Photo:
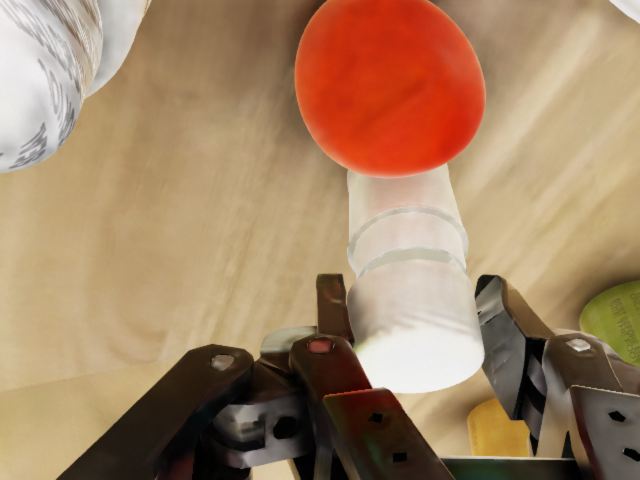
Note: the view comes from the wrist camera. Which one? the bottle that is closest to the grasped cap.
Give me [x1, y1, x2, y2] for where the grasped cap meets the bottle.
[260, 210, 510, 460]
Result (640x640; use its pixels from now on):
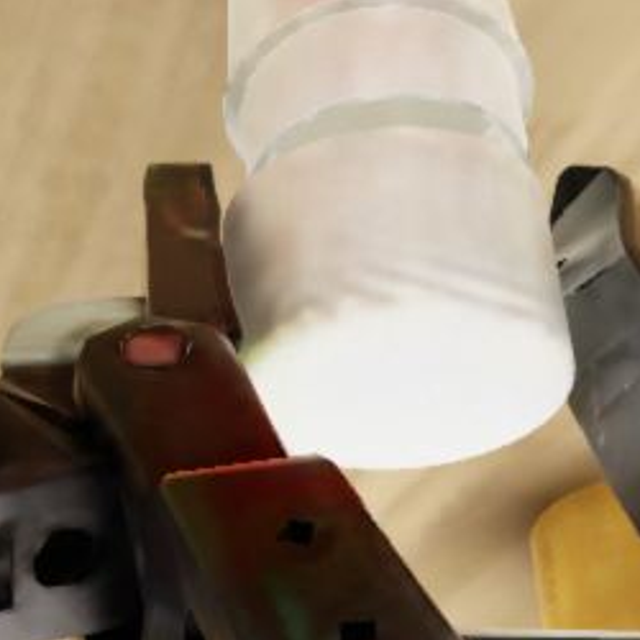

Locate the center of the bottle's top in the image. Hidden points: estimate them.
(389,192)

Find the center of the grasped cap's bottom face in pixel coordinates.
(382,224)

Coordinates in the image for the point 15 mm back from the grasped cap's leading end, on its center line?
(399,353)

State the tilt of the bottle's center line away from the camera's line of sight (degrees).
49

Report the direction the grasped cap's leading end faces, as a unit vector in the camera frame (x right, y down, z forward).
[-0.02, -0.77, 0.63]

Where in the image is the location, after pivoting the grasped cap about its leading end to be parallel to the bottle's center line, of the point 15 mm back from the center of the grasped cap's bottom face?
(396,344)

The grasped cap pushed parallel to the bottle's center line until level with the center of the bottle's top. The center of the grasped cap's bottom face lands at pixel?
(378,196)

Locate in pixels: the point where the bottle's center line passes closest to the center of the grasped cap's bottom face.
(392,220)

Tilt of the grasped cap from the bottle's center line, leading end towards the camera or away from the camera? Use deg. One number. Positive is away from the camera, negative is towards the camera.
-6

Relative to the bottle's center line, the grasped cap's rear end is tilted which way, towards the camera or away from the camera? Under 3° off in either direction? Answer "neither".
away
